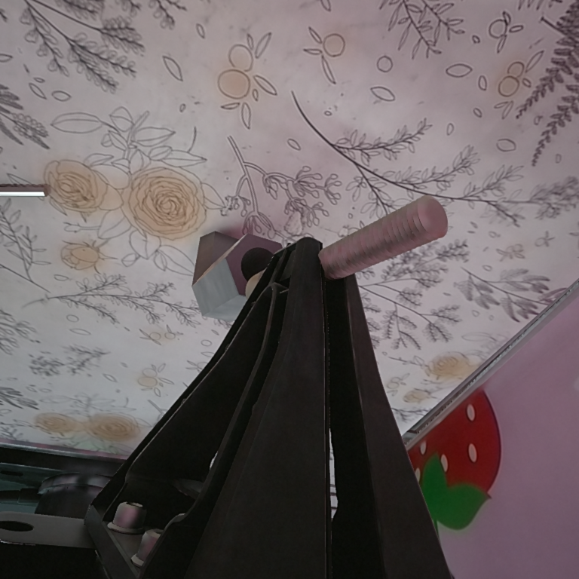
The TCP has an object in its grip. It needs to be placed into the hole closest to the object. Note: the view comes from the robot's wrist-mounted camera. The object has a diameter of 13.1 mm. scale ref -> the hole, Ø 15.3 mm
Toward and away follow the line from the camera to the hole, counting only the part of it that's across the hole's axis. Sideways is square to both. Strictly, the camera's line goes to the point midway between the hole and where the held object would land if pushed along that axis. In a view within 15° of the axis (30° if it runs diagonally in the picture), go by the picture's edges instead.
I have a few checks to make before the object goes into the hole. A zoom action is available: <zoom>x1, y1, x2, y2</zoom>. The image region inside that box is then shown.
<zoom>150, 190, 420, 460</zoom>
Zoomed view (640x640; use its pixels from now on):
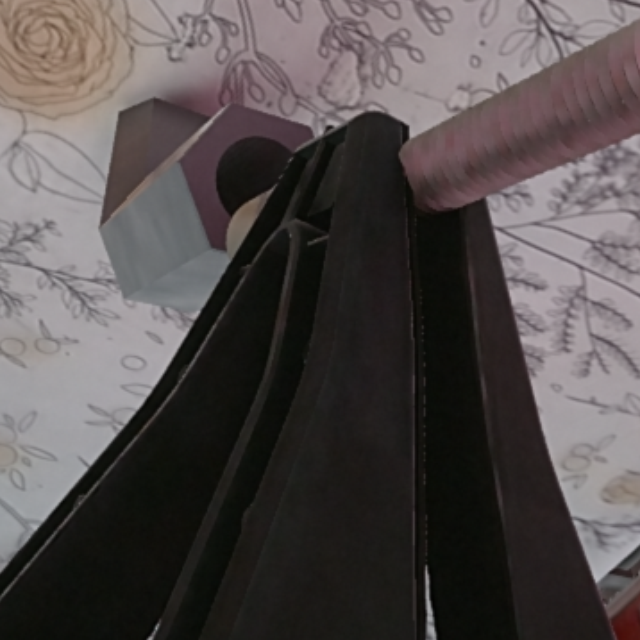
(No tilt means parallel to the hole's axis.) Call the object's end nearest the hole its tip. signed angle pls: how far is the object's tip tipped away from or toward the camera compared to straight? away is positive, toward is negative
-6°
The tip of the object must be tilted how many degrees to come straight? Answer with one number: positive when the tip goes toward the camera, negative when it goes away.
-6°
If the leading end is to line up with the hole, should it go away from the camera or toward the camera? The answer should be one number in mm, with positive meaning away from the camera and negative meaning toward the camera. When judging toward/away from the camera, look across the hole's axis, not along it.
14.9
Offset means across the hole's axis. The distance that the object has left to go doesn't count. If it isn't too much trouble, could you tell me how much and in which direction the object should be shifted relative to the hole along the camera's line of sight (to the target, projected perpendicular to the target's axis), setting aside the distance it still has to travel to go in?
14.9 mm away from the camera
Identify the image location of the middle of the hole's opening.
[262, 184]
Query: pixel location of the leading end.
[270, 249]
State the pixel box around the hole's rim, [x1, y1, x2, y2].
[215, 136, 308, 233]
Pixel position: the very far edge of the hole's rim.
[300, 163]
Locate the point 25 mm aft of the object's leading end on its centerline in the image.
[385, 195]
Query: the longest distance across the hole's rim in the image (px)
101
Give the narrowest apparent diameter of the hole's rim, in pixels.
88
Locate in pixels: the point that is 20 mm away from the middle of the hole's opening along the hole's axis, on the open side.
[322, 145]
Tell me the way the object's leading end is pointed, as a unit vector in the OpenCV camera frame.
[-0.54, 0.24, 0.81]
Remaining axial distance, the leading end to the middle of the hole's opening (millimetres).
20.4 mm
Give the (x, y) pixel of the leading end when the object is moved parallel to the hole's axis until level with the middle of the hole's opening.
[212, 277]
